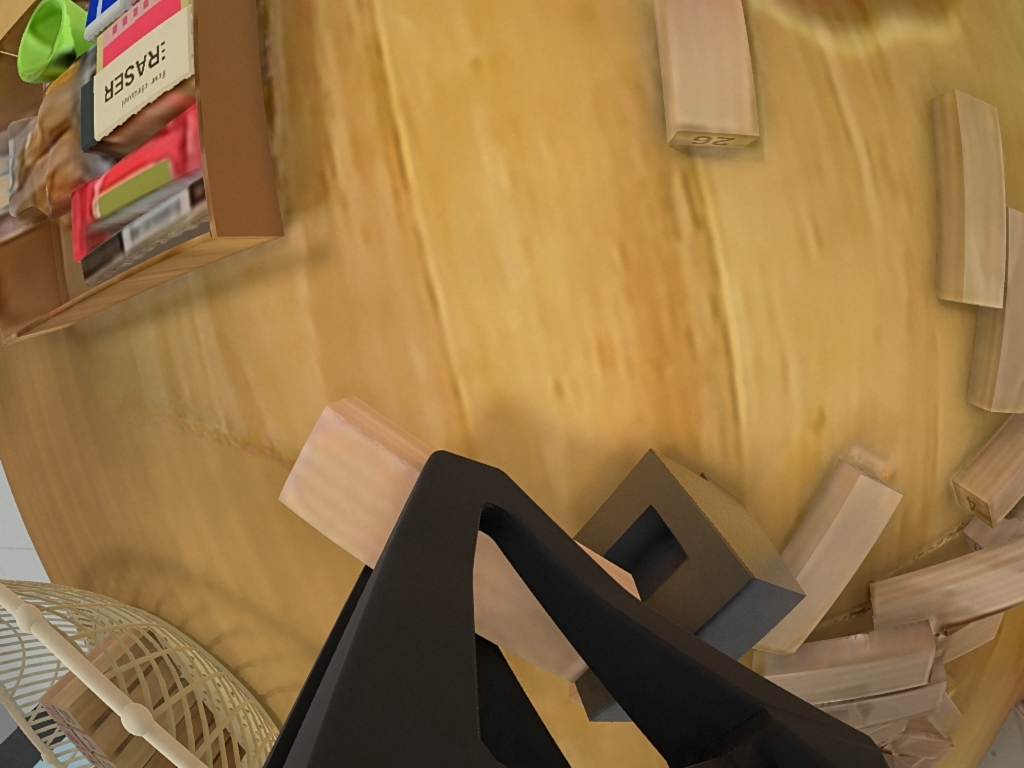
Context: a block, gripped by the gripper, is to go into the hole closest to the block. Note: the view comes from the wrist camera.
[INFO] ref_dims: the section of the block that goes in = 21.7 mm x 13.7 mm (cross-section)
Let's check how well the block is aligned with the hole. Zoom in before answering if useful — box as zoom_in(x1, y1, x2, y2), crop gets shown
zoom_in(180, 158, 790, 768)
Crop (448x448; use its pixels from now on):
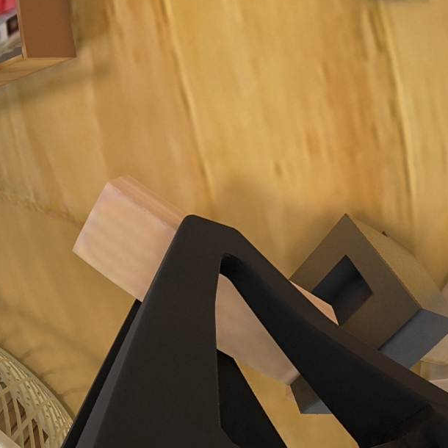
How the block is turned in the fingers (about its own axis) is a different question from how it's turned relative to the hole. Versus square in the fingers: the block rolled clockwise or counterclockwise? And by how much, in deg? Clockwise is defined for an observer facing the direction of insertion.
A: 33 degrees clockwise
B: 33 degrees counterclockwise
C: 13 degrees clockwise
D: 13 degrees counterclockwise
D
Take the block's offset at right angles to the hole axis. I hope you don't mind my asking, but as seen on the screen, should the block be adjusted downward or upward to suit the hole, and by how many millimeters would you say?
Upward, 13.7 mm
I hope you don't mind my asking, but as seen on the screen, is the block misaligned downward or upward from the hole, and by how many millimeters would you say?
Downward, 13.7 mm
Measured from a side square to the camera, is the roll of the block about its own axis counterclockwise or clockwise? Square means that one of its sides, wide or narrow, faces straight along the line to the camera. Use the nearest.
clockwise
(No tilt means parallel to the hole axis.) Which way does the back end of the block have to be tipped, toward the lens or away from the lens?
Toward the lens
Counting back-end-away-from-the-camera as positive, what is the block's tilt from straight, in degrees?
22 degrees
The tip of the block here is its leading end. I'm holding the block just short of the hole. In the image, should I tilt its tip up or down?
Up
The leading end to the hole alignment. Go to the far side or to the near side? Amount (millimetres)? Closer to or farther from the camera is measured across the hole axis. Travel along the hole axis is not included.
far side, 7.0 mm
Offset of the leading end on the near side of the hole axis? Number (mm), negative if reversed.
+7.0
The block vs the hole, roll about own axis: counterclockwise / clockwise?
counterclockwise
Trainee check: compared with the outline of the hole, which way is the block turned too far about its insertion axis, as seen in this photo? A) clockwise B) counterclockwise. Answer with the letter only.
B
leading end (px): [311, 346]
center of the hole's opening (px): [330, 302]
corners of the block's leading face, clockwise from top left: [332, 306], [341, 330], [289, 386], [287, 358]
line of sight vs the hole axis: 43 degrees
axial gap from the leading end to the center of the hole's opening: 9.8 mm
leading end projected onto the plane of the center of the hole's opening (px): [334, 350]
